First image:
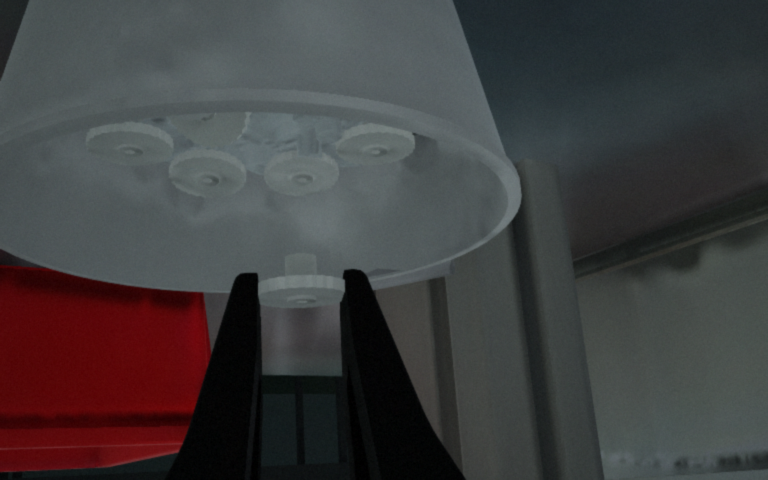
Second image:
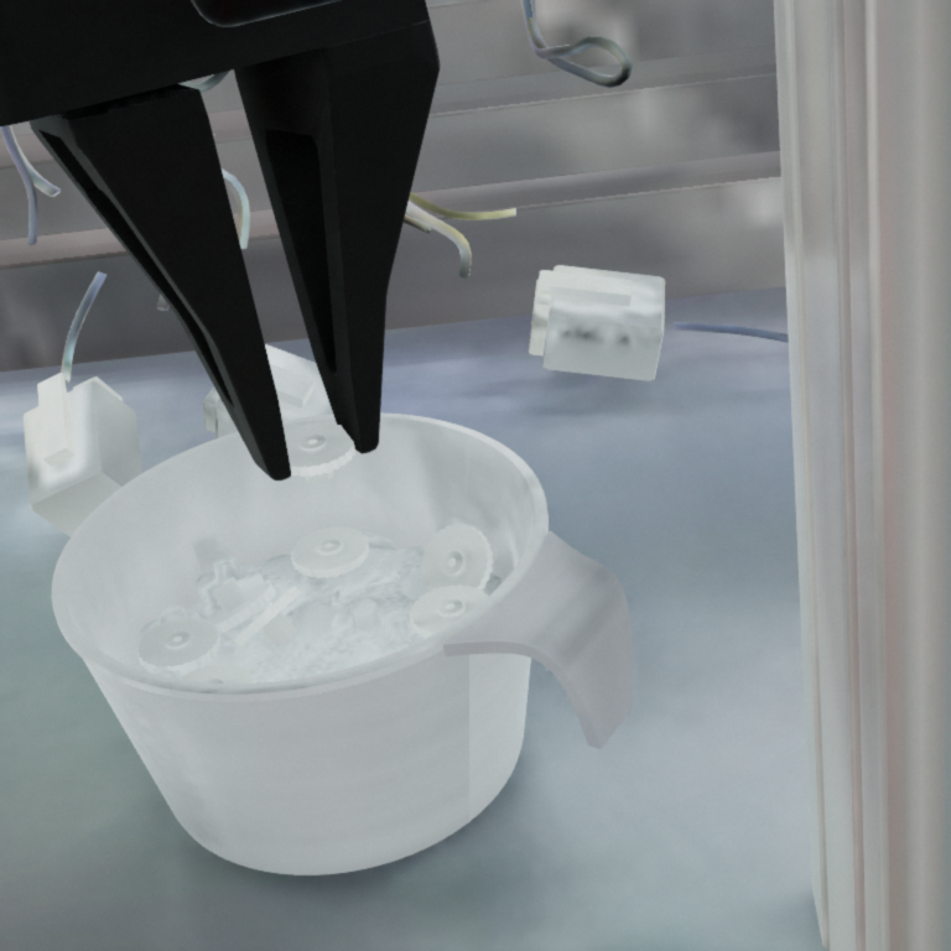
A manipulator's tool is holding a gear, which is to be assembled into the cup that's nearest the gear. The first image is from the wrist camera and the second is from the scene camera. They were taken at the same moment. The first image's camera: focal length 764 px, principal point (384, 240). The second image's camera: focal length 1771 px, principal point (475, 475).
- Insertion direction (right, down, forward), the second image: [0.13, 0.85, 0.51]
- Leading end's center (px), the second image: (319, 475)
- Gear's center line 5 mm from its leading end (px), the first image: (301, 286)
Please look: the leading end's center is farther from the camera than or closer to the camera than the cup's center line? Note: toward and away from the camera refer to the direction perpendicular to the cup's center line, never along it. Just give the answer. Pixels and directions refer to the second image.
Farther
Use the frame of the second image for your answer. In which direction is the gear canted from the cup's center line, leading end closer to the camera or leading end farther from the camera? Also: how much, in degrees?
Farther, 1°
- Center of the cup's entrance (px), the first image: (256, 228)
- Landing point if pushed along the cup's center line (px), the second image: (326, 508)
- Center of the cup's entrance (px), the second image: (299, 535)
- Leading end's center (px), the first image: (300, 257)
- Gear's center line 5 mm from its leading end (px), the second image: (315, 453)
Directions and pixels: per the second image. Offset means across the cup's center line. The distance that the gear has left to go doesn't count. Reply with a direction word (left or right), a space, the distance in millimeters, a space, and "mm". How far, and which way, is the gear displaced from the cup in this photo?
right 6 mm
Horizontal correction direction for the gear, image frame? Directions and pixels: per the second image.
left
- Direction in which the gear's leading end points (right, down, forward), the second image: [0.12, 0.84, 0.53]
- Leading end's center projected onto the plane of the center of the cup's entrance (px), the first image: (299, 216)
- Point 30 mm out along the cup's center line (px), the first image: (258, 400)
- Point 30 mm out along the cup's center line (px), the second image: (269, 395)
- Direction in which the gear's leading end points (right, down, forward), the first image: [-0.06, -0.96, 0.28]
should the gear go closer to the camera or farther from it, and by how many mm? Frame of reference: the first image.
farther from the camera, 6 mm
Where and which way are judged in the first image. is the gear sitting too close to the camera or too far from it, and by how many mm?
too close to the camera, 6 mm
